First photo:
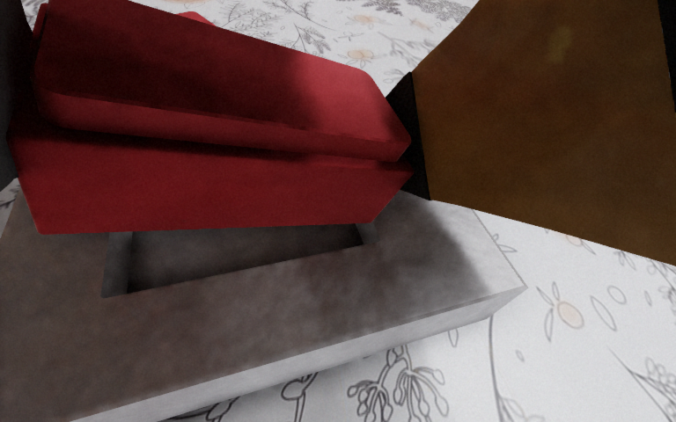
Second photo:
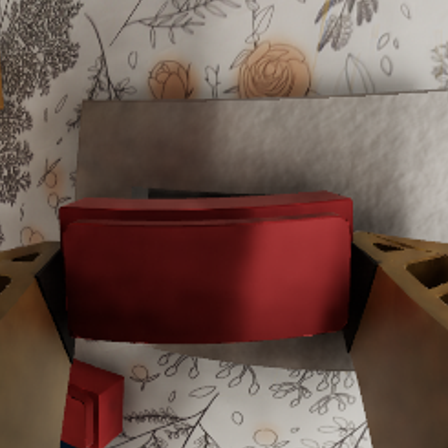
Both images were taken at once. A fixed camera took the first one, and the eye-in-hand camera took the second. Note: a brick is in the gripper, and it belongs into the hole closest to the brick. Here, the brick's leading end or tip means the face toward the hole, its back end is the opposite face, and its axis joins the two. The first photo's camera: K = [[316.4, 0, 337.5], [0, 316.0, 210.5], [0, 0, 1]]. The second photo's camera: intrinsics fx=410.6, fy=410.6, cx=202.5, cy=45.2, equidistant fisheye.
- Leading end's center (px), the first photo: (236, 170)
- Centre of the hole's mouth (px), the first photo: (248, 213)
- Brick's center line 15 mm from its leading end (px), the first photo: (253, 117)
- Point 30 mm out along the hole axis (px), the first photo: (231, 118)
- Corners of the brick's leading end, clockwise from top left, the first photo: (59, 101), (332, 139), (372, 223), (36, 235)
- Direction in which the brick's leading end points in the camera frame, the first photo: [-0.43, 0.60, 0.67]
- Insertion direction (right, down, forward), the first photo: [-0.12, 0.62, 0.78]
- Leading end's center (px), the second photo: (207, 257)
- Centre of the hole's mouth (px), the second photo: (227, 247)
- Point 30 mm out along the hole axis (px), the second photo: (191, 269)
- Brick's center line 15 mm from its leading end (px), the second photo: (207, 274)
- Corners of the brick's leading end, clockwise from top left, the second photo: (82, 197), (327, 190), (328, 302), (89, 309)
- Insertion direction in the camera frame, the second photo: [0.33, 0.29, 0.90]
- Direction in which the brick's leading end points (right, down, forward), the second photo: [0.00, 0.25, 0.97]
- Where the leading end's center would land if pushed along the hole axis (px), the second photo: (224, 247)
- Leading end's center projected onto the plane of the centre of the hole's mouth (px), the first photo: (244, 213)
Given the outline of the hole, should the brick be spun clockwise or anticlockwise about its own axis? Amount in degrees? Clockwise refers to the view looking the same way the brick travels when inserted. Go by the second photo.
3.5 degrees clockwise
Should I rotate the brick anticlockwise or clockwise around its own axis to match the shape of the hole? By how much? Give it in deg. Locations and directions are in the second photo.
3.5 degrees clockwise
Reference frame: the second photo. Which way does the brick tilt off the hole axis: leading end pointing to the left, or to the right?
Left
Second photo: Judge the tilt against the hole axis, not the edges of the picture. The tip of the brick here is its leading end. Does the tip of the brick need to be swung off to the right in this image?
Yes.
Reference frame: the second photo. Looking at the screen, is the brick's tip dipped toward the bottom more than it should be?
No
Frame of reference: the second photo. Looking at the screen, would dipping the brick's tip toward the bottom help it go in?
Yes
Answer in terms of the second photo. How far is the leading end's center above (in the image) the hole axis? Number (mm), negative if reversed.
0.2
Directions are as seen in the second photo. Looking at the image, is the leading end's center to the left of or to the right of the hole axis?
Left
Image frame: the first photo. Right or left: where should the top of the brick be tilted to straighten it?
left
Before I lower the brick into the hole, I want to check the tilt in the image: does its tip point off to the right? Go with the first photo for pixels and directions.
No
